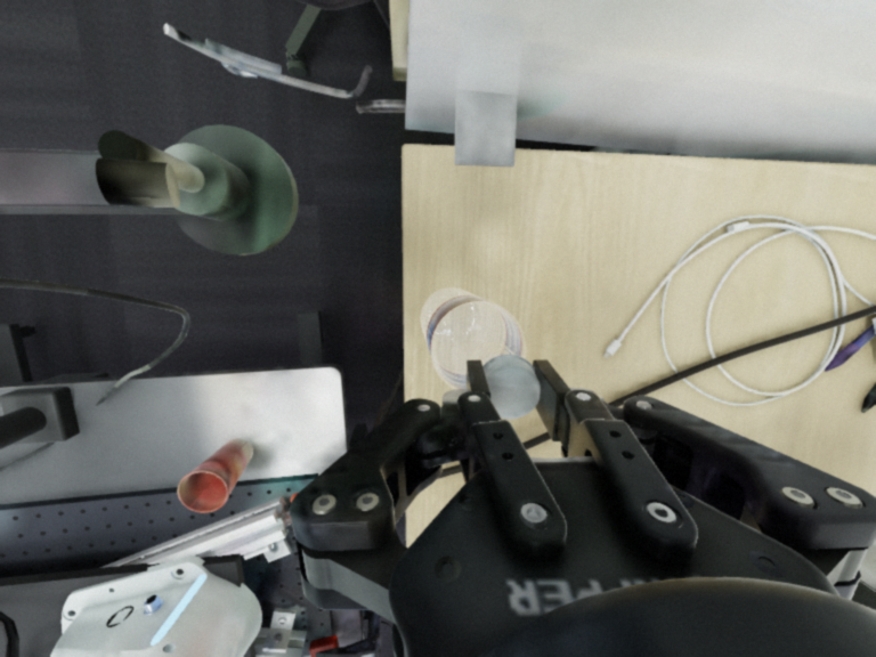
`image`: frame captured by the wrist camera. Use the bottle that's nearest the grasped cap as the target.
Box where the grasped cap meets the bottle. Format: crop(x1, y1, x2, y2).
crop(450, 320, 570, 440)
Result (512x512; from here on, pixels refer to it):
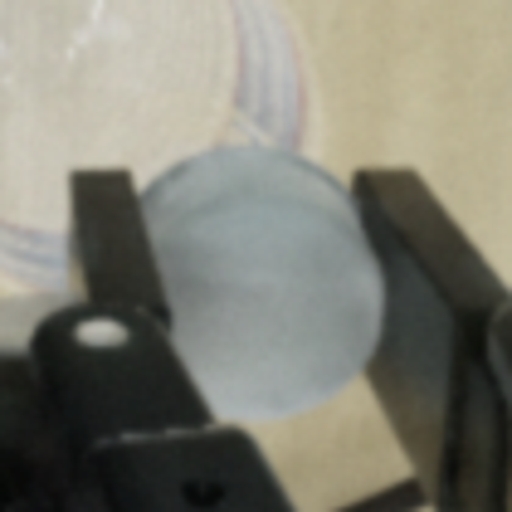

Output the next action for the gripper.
Swing the grasped cap's rear end 7 deg right and 7 deg up in the image, pivoting on its leading end. Then push it straight on.

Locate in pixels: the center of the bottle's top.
(202, 215)

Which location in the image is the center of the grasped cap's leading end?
(241, 263)

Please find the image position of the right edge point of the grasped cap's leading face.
(370, 265)

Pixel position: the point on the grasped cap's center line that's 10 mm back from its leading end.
(257, 305)

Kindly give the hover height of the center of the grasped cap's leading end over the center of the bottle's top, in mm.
17.3

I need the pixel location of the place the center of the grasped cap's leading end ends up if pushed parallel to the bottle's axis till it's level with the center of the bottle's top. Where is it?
(199, 215)
